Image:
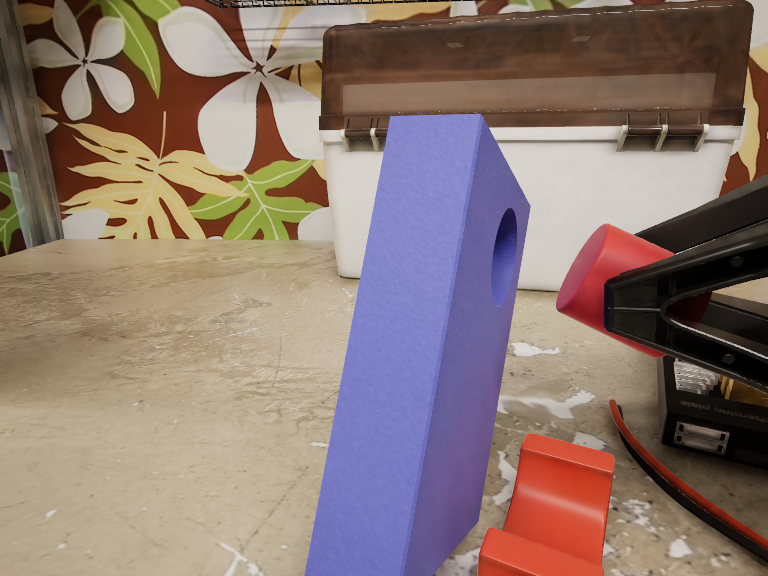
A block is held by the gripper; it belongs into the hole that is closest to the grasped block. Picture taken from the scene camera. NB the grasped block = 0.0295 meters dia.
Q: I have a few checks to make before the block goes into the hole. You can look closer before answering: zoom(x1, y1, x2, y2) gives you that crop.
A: zoom(400, 110, 740, 450)
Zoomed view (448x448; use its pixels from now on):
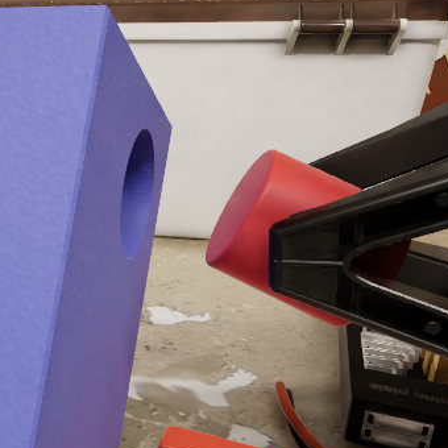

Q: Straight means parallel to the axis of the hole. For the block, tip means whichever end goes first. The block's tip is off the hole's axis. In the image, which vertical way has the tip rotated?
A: Up

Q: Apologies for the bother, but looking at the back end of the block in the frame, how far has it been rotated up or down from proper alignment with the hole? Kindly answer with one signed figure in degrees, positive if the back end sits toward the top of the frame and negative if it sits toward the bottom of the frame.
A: -20°

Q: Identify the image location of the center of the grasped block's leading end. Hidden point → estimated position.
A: (237,206)

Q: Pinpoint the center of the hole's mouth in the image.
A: (138,194)

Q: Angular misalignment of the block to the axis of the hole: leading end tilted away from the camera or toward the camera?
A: Toward

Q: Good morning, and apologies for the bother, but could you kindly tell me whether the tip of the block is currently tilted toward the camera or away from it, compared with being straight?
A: Toward

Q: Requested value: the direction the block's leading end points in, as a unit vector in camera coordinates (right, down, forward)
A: [-0.88, -0.45, 0.14]

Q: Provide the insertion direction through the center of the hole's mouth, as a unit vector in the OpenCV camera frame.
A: [-0.89, -0.13, 0.44]

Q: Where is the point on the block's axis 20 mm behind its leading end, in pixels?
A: (321,247)

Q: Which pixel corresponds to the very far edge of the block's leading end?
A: (227,200)

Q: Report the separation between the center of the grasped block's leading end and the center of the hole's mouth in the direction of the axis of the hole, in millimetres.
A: 22.5

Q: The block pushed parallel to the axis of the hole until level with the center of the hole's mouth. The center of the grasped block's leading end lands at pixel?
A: (137,196)
